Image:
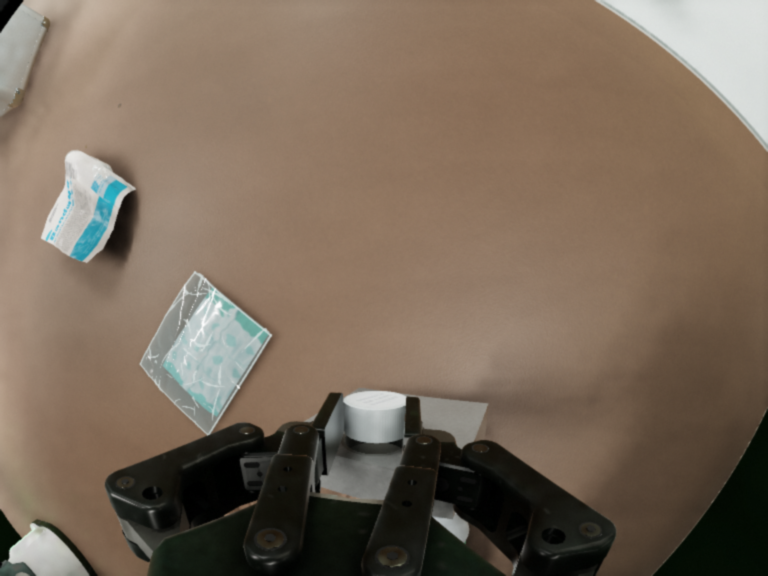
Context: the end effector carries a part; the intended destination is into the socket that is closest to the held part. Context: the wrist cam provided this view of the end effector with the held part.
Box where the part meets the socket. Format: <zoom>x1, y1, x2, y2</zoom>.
<zoom>310, 350, 450, 490</zoom>
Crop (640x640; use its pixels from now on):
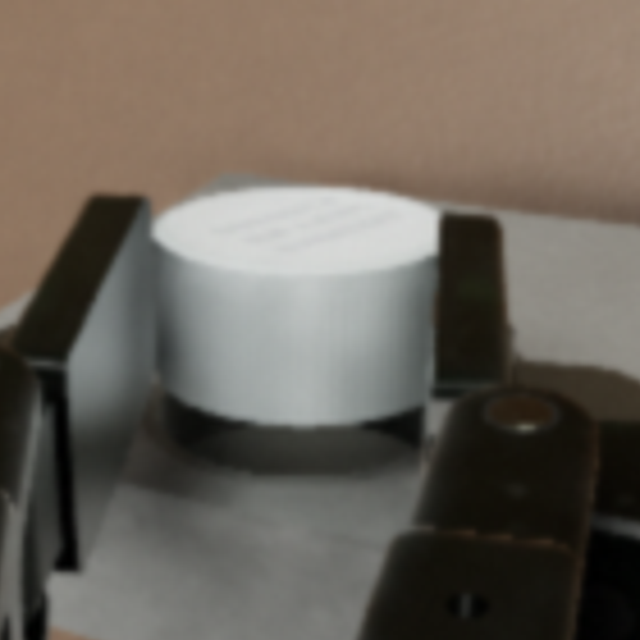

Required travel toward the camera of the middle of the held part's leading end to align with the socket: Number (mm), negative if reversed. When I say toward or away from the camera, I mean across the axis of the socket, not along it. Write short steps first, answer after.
Leading end at x=305, y=369, socket at x=301, y=408
Gap along the axis ≈ 8.9 mm
Pushed straight in, it lands at x=305, y=445
Its miss has a component of 36.2 px toward the camera
Scale that way ≈ 4.29 px/mm
Offset = 36.2 / 4.29 = 8.4 mm
Final answer: -8.4

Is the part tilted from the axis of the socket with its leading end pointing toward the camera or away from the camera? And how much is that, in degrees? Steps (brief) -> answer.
Leading end at x=305, y=369
10 mm back along its center line: x=305, y=277
If it were straight, that would be at x=305, y=279
The difference has a component of 2.9 px away from the camera
At about 3.78 px/mm, that's 2.9 / 3.78 = 0.8 mm
Its tail end leans asin(0.8 / 10) = 5° that way, so its leading end points toward the camera
Final answer: 5 deg toward

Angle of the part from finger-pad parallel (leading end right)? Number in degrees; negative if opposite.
3

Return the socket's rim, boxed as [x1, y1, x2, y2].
[158, 350, 443, 476]

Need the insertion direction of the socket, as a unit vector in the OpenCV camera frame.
[0.00, 1.00, 0.05]

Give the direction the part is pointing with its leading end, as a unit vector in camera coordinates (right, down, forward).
[0.00, 1.00, -0.03]

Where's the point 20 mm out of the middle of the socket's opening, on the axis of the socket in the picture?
x=300, y=239
